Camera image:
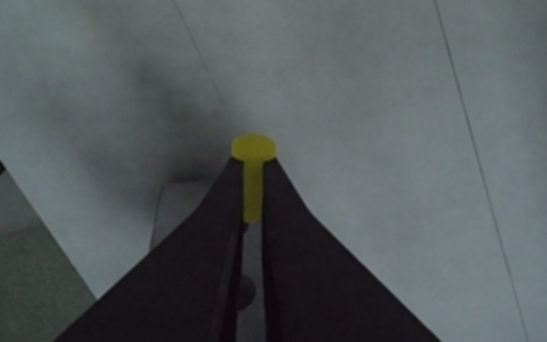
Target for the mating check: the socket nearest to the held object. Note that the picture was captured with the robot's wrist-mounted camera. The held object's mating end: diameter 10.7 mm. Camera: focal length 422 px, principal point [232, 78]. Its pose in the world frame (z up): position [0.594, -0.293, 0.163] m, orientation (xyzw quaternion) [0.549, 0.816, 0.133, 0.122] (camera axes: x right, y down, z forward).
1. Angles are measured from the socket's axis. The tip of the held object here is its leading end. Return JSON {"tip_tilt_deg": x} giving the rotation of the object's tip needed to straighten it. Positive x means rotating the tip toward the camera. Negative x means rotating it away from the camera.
{"tip_tilt_deg": 3}
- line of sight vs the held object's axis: 49°
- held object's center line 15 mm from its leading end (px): [252, 173]
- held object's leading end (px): [249, 218]
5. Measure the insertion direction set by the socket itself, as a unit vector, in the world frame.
[0.90, 0.44, 0.00]
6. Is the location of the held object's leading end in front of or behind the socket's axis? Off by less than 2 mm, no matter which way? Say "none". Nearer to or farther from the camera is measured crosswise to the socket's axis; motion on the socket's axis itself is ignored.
in front
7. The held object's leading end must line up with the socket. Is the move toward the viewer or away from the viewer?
away
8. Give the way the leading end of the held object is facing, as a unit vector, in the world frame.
[0.94, 0.33, -0.04]
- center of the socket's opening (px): [232, 291]
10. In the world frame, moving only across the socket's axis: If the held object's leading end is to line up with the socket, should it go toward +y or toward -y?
-y
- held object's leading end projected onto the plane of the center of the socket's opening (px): [255, 296]
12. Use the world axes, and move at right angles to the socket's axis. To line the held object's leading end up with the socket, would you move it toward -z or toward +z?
-z
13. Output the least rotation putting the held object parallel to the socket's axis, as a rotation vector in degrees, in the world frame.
[1, -2, 7]
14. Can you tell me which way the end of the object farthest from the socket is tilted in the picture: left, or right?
Right
